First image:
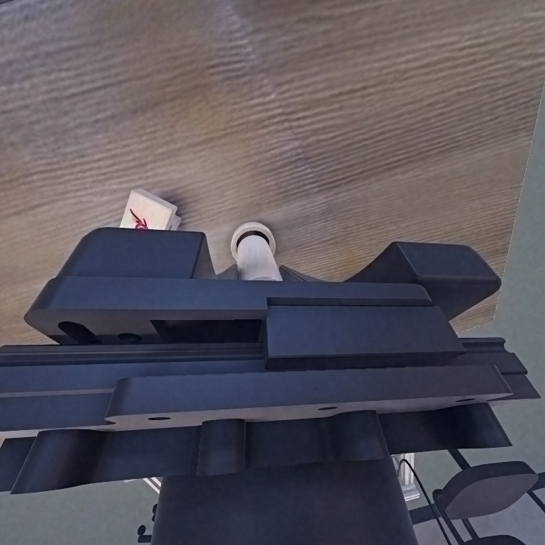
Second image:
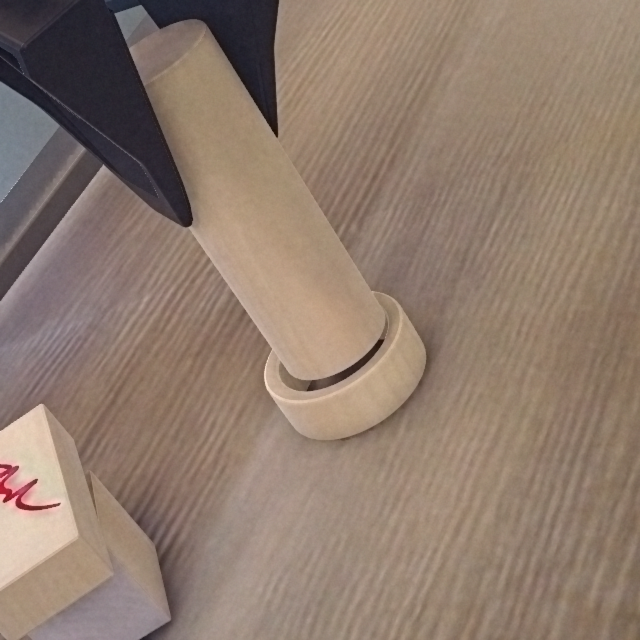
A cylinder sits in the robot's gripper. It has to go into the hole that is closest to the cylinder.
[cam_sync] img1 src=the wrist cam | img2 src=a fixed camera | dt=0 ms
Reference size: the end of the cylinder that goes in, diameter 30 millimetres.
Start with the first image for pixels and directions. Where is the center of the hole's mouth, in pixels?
[253, 247]

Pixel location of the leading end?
[253, 250]

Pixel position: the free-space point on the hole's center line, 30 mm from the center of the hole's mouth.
[254, 259]

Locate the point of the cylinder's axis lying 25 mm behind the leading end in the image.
[255, 260]

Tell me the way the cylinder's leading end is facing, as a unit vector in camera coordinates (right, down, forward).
[-0.13, -0.40, 0.91]

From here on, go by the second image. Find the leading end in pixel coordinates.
[334, 339]

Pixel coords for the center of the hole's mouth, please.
[331, 344]

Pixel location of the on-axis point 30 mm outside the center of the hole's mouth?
[276, 261]

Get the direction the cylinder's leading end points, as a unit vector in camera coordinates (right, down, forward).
[0.47, 0.72, 0.51]

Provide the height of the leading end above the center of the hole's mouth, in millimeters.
1.8 mm

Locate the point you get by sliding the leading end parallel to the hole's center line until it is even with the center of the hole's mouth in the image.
[338, 344]

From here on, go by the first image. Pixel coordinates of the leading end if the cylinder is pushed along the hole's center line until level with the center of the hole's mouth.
[253, 250]

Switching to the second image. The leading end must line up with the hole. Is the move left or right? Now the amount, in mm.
Left, 1.5 mm

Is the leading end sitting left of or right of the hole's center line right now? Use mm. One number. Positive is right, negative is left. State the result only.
1.5

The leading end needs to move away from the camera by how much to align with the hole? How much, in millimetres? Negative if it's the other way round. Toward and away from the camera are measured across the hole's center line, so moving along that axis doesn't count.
2.0

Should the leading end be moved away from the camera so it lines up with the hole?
Yes

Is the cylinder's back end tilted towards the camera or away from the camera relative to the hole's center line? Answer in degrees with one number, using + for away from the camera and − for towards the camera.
1
